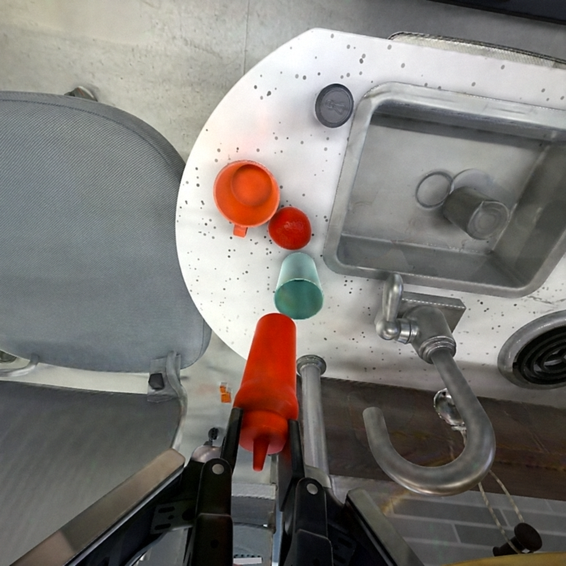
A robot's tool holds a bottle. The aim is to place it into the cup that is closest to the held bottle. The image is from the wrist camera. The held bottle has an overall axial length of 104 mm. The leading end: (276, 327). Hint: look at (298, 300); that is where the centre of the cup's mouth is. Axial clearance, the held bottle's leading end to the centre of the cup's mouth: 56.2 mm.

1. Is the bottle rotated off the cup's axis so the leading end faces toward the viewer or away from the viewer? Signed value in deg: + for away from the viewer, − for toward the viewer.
-1
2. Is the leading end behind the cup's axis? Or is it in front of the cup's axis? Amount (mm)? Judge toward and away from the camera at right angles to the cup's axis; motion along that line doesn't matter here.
11.9 mm in front
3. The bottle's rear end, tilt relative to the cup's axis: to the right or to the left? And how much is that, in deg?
2° left
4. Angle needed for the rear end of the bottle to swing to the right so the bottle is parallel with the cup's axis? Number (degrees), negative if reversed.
2
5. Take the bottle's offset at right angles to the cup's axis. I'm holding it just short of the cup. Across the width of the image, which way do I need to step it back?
To the right.
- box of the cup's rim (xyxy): [275, 279, 322, 319]
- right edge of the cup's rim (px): (322, 301)
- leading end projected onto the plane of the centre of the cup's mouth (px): (279, 289)
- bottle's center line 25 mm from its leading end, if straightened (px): (274, 350)
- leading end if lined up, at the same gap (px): (299, 340)
